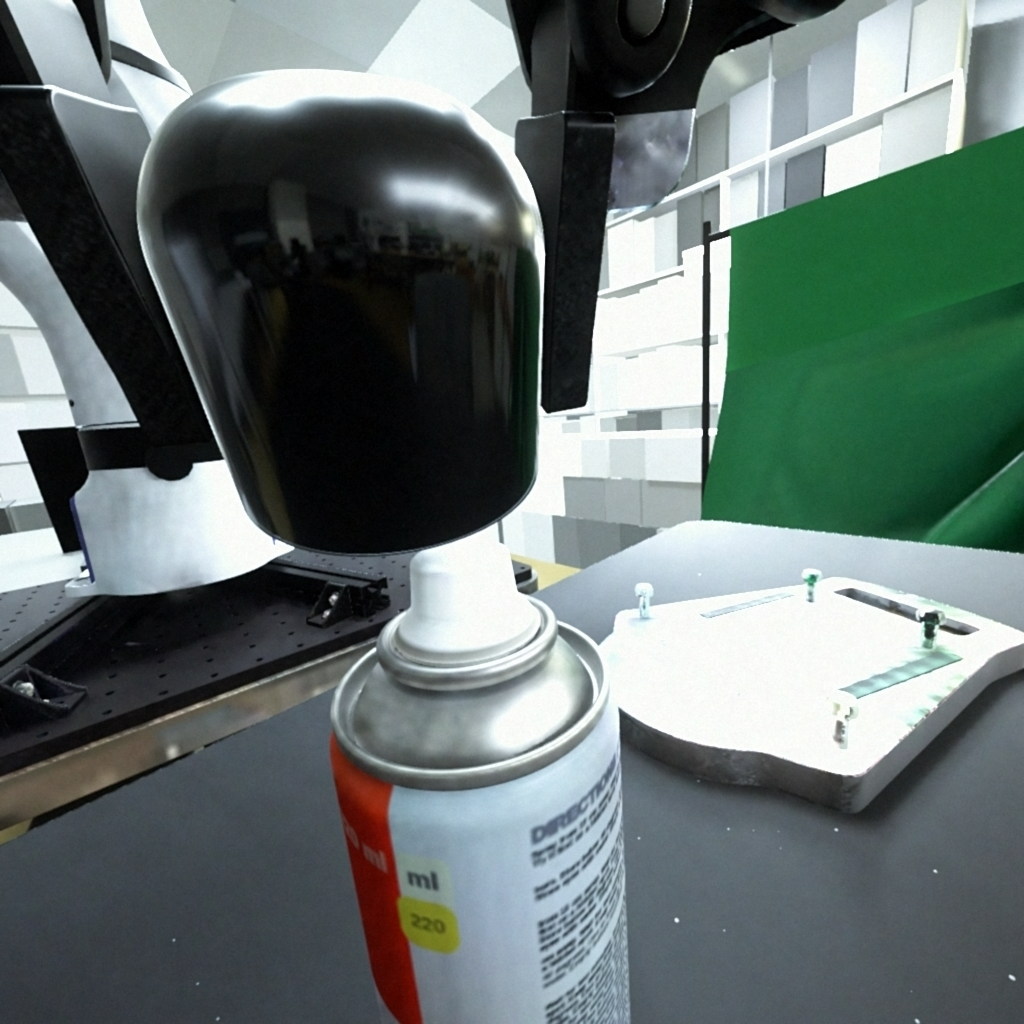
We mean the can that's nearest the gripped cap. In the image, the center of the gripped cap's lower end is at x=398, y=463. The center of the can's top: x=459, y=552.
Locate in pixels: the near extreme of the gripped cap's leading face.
x=402, y=555
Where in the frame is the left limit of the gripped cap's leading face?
x=246, y=479
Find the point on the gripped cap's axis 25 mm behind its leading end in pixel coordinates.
x=375, y=324
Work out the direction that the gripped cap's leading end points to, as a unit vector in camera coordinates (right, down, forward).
[-0.01, 0.81, 0.59]
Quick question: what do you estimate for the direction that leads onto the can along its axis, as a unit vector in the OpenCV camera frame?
[0.08, 0.97, 0.21]
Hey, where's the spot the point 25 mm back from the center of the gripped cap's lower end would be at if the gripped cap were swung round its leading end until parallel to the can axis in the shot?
x=378, y=323
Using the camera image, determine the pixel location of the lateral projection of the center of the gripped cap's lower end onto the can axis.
x=449, y=464
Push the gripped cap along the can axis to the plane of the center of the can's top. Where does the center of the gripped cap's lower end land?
x=409, y=543
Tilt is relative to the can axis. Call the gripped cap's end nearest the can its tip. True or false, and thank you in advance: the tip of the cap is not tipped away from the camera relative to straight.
False
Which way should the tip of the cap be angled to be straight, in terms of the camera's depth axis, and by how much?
Toward the camera, 24.5°
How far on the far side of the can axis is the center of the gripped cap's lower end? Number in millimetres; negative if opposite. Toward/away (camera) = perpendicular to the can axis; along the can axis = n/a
10.9
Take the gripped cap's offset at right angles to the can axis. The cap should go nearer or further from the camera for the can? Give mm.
Nearer, 10.9 mm.
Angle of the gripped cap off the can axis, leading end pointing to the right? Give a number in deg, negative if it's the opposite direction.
-0.1
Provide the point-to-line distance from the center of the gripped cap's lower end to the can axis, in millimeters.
14.0
